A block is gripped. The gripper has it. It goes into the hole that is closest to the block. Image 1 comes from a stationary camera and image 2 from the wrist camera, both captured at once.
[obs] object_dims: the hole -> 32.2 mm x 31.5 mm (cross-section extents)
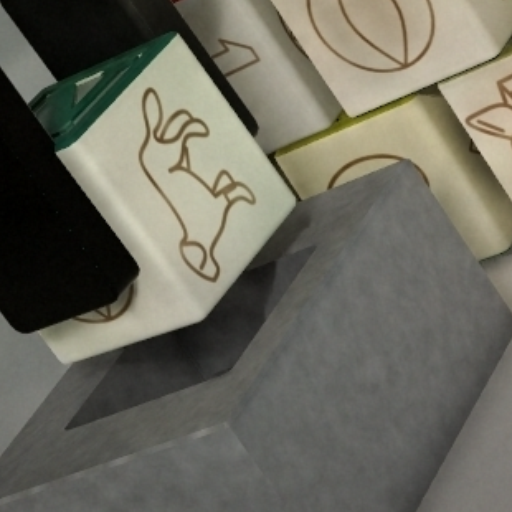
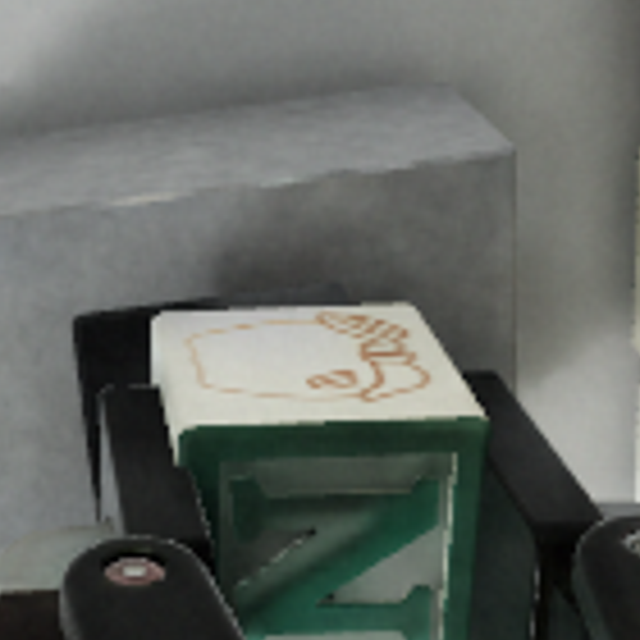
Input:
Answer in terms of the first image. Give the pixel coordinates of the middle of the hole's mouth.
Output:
[191, 337]
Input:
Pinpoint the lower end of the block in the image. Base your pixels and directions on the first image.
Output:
[182, 285]
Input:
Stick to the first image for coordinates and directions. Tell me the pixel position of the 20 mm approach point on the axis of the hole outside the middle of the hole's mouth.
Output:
[111, 224]
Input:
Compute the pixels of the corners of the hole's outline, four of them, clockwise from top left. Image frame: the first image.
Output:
[156, 306], [320, 242], [230, 372], [61, 432]
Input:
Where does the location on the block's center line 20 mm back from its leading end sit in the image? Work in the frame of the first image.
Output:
[102, 173]
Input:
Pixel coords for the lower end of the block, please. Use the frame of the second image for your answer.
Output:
[280, 426]
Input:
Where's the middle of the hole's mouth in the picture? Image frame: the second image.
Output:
[219, 424]
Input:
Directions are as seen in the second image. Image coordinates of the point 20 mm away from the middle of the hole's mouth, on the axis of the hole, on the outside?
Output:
[244, 506]
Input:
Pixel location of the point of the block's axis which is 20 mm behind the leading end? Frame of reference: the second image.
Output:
[311, 512]
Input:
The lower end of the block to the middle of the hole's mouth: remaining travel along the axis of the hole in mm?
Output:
5.3 mm
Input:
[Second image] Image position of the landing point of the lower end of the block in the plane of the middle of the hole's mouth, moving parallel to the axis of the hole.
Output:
[272, 406]
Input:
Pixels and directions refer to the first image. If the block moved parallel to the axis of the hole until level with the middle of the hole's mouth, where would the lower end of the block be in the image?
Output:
[202, 314]
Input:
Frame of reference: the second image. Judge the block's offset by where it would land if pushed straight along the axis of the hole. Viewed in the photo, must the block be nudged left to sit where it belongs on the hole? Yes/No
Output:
Yes
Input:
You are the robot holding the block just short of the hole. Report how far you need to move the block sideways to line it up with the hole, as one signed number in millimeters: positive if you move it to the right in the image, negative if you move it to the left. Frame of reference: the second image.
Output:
-6.5 mm
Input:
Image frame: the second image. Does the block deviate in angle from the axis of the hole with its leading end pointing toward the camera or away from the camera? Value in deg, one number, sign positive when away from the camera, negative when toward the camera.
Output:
0
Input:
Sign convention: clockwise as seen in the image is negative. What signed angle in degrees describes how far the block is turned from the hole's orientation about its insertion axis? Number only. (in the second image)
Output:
-5
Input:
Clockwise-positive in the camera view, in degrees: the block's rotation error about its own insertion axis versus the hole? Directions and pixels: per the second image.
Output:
5°
